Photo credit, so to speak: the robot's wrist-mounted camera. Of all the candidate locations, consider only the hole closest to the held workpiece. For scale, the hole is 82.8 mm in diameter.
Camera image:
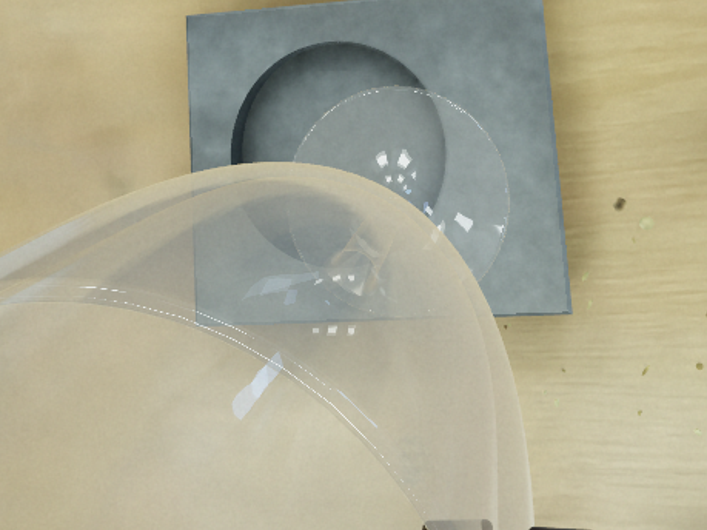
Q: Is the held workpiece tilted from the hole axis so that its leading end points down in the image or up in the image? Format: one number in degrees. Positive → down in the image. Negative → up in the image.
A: -2
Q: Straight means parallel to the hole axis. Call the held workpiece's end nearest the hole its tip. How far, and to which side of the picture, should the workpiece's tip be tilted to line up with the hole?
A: 3° to the right
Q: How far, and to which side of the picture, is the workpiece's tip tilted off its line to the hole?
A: 3° to the left
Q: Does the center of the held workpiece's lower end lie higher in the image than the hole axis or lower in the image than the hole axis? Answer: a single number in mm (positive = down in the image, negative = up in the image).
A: 15
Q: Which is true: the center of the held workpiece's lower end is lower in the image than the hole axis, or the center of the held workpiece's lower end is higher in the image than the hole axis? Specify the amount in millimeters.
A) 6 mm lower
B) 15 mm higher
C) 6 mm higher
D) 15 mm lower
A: D
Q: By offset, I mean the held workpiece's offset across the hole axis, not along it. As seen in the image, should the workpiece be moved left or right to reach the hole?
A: Left
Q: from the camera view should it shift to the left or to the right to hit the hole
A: to the left
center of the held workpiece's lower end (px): (396, 198)
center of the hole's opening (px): (336, 152)
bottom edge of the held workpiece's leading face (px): (396, 315)
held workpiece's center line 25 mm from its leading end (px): (386, 216)
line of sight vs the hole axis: 17 deg
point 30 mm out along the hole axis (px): (310, 164)
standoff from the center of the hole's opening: 7 mm
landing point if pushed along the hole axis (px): (400, 195)
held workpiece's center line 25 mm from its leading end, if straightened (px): (381, 213)
